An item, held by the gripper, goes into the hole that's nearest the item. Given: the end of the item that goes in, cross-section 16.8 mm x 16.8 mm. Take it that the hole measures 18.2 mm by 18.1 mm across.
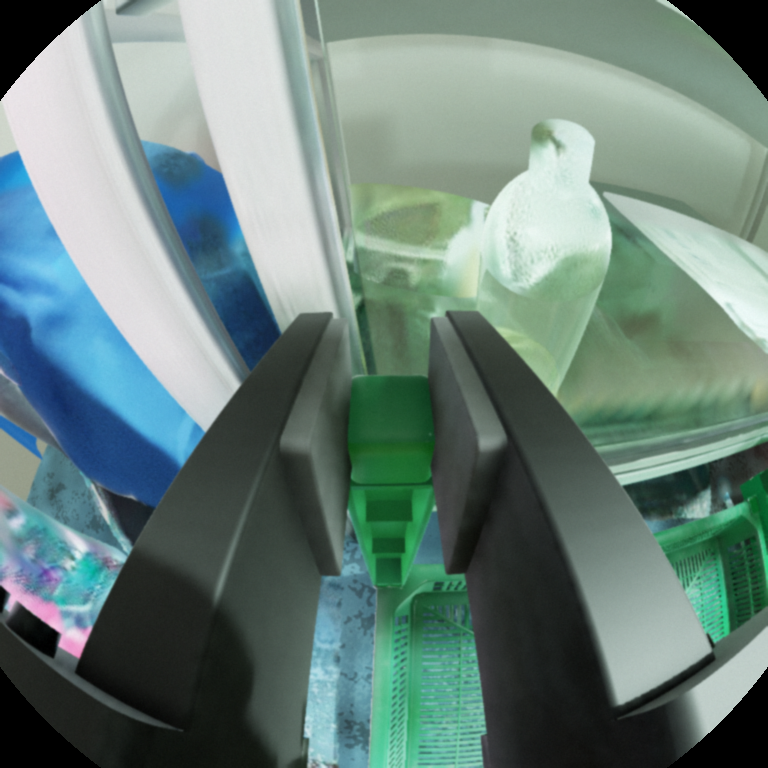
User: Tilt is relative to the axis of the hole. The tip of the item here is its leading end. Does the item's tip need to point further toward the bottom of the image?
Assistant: No

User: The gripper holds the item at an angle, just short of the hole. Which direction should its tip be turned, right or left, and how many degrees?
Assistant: Right, 5 degrees

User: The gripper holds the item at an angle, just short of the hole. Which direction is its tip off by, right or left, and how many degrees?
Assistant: Left, 5 degrees

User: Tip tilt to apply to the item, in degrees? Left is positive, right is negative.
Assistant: -5°
